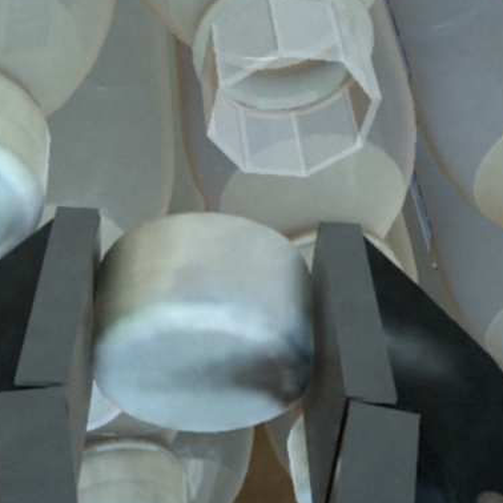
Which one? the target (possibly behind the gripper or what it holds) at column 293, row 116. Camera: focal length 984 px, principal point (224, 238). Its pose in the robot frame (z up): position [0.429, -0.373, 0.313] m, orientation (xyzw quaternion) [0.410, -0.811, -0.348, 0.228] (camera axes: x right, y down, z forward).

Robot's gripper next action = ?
Tilt the gripped cap's tail end 6 degrees to the right, pivoting on its leading end. Move the gripped cap 0.0169 m to the right and 0.0146 m nearer to the camera. Then slide it straight on.
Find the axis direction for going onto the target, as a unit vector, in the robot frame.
[0.00, 0.00, -1.00]
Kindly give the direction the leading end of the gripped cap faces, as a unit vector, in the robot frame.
[-0.05, -0.08, -1.00]
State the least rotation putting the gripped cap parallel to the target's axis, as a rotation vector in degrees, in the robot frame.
[5, -3, 0]
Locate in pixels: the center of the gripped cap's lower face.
(204, 281)
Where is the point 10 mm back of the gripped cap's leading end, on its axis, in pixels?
(202, 335)
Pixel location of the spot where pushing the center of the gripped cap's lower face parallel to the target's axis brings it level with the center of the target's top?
(197, 196)
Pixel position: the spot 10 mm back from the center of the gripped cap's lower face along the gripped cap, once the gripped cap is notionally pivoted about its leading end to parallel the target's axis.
(209, 334)
